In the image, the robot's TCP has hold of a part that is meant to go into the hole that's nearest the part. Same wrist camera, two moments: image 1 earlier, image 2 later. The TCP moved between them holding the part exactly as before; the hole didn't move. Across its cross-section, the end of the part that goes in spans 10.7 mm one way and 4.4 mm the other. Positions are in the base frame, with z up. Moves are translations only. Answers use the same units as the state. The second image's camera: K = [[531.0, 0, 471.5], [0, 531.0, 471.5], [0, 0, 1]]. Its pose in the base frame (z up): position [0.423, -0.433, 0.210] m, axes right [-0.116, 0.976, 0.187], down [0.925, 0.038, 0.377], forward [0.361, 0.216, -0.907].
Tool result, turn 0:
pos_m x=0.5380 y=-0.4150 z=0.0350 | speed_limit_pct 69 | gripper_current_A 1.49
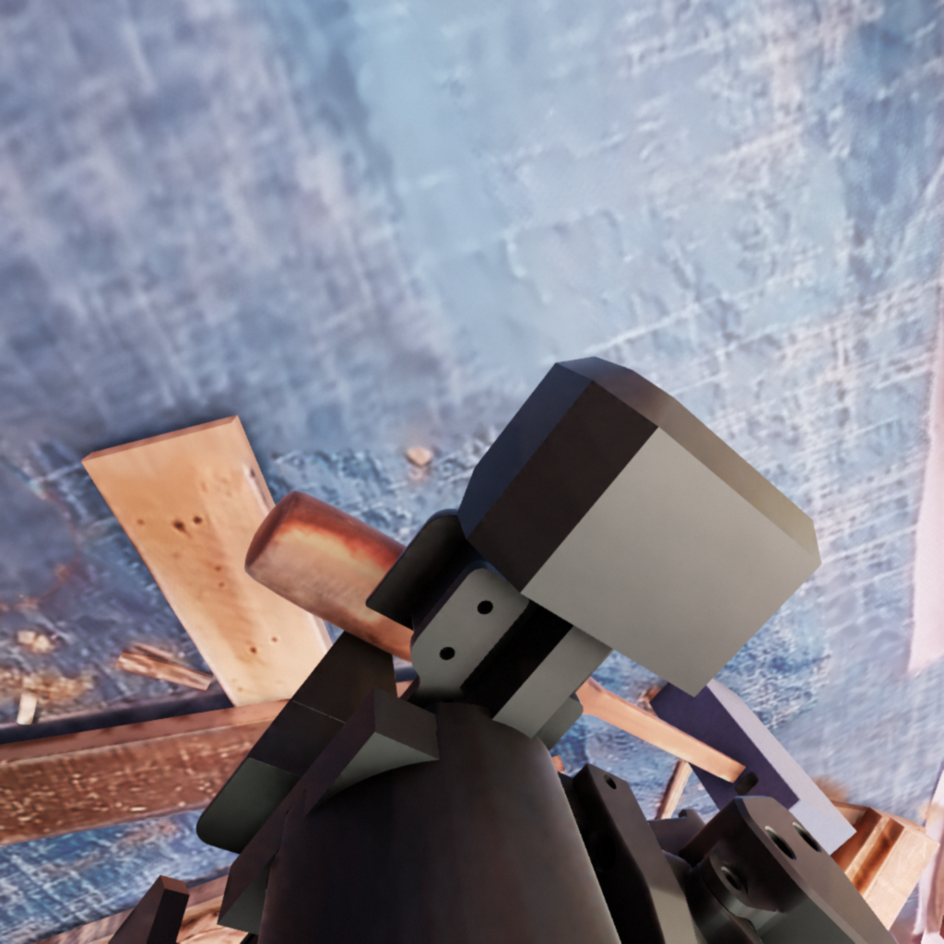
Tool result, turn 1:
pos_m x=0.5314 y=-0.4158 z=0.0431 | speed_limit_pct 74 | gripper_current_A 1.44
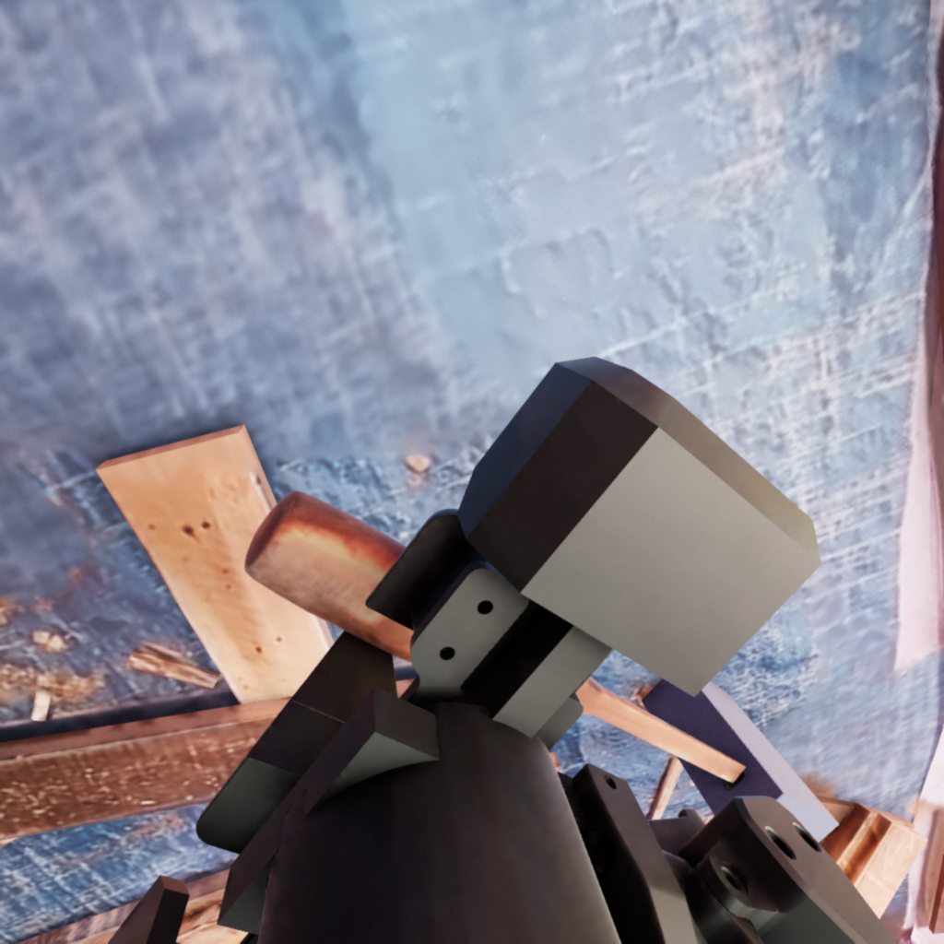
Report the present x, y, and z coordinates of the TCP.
x=0.5314 y=-0.4158 z=0.0431
